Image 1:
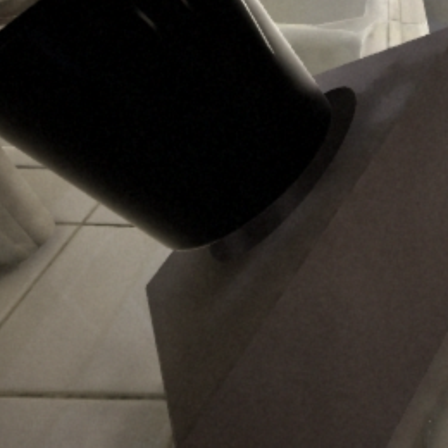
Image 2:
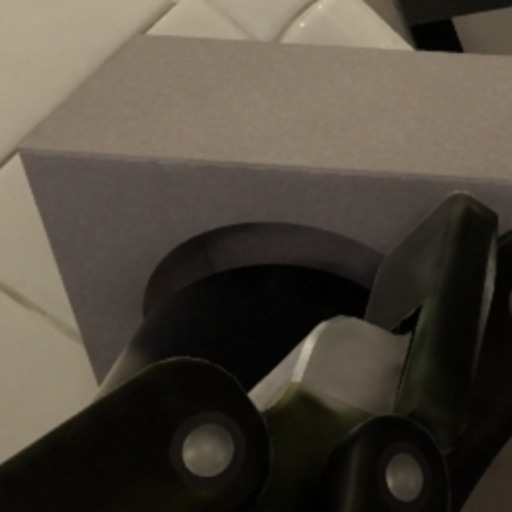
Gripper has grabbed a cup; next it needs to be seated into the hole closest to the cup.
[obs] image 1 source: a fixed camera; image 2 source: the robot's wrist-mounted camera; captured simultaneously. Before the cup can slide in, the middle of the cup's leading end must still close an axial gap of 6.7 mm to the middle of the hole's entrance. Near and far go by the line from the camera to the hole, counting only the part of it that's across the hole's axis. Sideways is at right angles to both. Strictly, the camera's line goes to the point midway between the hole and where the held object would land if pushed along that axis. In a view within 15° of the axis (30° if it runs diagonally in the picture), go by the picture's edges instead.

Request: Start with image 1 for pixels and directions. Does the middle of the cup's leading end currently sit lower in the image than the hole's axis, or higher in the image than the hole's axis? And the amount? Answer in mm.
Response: Lower, 6 mm
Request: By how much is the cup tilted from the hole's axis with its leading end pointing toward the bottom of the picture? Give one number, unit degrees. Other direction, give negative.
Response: 9
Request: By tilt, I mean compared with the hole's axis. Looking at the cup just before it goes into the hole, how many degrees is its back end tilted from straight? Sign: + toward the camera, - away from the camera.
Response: +5°
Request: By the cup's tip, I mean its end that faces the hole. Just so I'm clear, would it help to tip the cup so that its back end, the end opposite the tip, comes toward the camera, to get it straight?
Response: No
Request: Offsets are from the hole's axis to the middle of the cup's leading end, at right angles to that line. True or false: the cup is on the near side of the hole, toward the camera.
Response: False
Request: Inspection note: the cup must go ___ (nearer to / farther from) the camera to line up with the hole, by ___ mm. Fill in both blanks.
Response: Nearer to, 1 mm
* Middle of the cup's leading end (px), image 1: [251, 170]
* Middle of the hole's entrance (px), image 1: [278, 167]
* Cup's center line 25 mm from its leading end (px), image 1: [193, 113]
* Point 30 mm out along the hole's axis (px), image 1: [202, 109]
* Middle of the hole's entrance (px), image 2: [297, 340]
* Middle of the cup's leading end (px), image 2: [284, 381]
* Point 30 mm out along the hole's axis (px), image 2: [250, 458]
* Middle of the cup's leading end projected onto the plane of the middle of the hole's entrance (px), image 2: [293, 358]
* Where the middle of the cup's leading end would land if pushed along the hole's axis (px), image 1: [266, 181]
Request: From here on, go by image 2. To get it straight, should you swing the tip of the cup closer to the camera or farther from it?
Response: closer
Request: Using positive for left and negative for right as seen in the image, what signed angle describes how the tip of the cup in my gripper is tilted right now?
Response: 3°
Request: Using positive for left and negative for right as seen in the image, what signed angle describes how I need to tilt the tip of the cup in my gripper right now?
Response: -3°
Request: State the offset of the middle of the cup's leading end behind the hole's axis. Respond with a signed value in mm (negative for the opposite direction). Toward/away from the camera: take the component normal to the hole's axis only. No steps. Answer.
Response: 6
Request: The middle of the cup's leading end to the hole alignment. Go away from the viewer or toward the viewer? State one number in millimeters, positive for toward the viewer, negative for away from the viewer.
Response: 6
